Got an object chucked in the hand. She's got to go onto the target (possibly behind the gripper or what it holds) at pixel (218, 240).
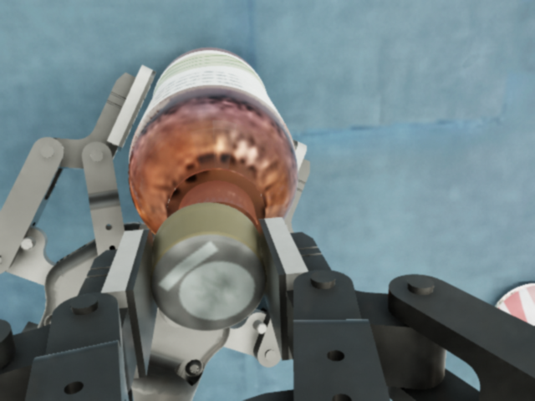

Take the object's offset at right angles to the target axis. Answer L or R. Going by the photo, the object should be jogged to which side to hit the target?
R

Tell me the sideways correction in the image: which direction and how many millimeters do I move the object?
Right, 3.0 mm
